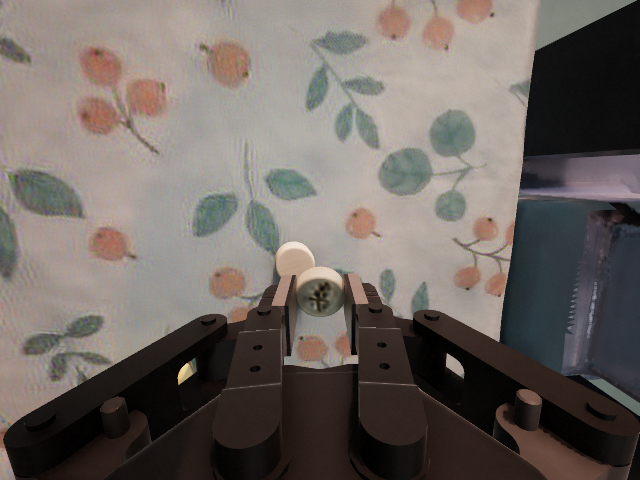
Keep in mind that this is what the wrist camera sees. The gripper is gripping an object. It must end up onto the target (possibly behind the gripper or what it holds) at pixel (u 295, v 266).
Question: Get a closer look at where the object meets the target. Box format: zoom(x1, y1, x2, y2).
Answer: zoom(210, 200, 360, 350)
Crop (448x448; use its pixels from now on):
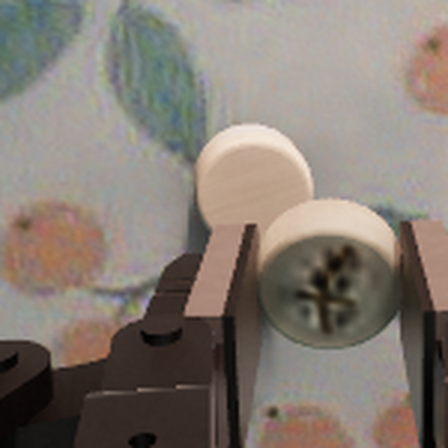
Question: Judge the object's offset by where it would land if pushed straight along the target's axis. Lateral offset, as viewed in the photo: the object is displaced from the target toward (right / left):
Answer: Right
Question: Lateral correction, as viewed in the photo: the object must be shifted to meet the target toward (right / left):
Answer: Left
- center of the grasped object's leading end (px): (329, 257)
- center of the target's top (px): (254, 197)
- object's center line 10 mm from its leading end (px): (329, 292)
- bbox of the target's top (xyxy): [195, 140, 311, 251]
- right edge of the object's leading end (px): (400, 249)
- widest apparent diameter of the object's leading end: 142 px
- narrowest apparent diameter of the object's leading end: 120 px
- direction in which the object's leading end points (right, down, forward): [0.01, -0.42, 0.91]
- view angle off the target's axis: 16.3°
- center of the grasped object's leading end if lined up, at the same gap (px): (258, 260)
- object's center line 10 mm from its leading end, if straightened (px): (335, 279)
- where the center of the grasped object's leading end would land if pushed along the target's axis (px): (311, 195)
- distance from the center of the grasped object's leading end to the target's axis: 11.9 mm
